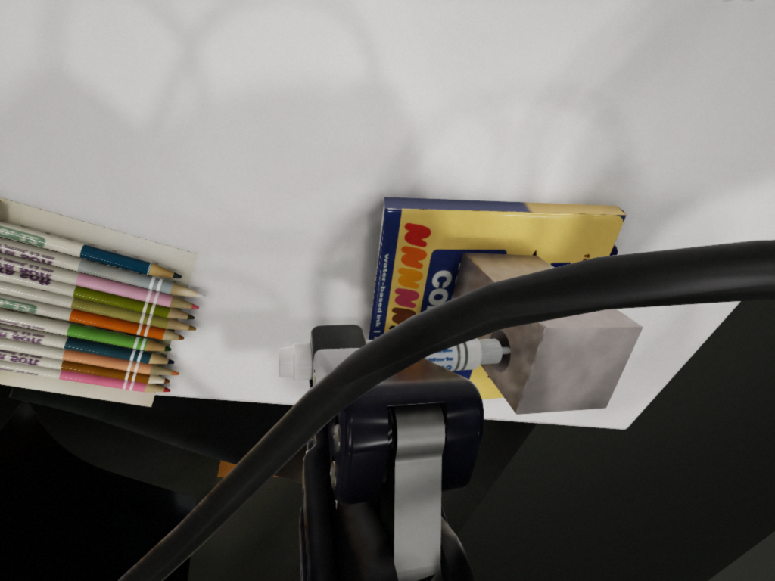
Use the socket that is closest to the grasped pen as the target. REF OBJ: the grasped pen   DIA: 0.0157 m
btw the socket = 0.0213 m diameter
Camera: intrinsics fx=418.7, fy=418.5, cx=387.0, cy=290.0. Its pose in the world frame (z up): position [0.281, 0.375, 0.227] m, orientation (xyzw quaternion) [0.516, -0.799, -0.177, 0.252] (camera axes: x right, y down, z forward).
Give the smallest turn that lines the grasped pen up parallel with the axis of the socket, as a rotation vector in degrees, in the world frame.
[-1, 1, -1]
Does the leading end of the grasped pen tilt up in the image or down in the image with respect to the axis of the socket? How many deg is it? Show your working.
Leading end at (510, 350)
50 mm back along its center line: (412, 355)
If it were straight, that would be at (411, 352)
The difference has a component of 3.0 px down in the image
At about 2.26 px/mm, that's 3.0 / 2.26 = 1.3 mm
Its tail end leans asin(1.3 / 50) = 1° that way, so its leading end points up in the image
Final answer: 1 deg up
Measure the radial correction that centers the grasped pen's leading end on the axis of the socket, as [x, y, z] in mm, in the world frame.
[-7.6, 4.4, -9.7]
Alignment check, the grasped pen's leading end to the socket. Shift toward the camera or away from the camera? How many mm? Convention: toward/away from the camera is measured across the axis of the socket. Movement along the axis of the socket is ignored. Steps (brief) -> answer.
Leading end at (510, 350), socket at (498, 351)
Gap along the axis ≈ 1.6 mm
Pushed straight in, it lands at (513, 350)
Its miss has a component of 14.3 px toward the camera
Scale that way ≈ 1.09 px/mm
Offset = 14.3 / 1.09 = 13.1 mm
Final answer: 13.1 mm away
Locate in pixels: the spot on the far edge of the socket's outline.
(488, 351)
